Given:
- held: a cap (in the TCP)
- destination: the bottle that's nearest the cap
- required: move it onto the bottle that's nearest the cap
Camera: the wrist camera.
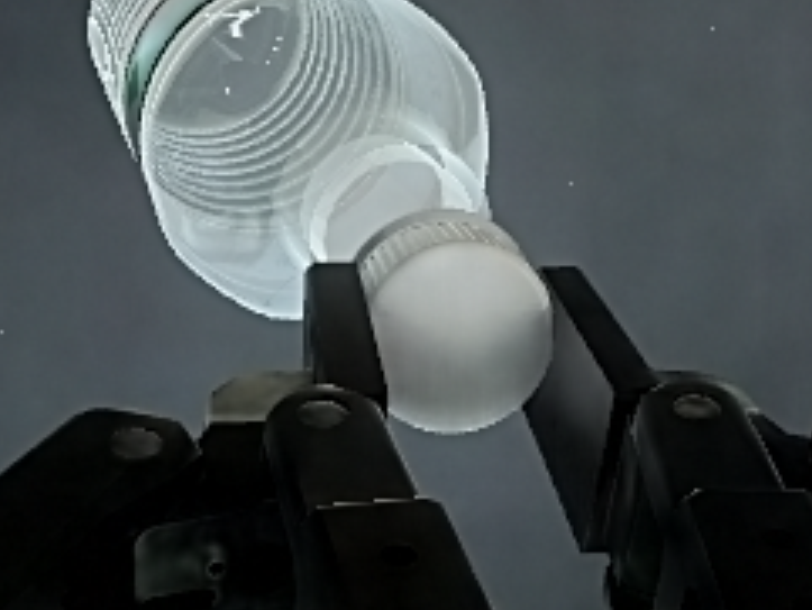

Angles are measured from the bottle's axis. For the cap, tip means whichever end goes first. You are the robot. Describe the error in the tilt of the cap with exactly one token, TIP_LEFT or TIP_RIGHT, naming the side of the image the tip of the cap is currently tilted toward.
TIP_RIGHT

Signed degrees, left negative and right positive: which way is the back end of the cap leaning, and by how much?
-8°

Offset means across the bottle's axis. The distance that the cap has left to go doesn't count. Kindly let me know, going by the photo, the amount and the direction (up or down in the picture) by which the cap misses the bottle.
Down, 8.0 mm

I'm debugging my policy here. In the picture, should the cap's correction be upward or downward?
Upward

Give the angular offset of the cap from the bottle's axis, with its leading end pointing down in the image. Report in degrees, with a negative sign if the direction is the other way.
6
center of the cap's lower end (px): (436, 305)
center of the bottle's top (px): (400, 237)
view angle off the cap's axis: 19 deg
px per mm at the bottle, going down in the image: 6.9
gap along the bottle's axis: 6.2 mm
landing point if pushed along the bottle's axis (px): (421, 288)
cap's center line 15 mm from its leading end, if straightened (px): (473, 348)
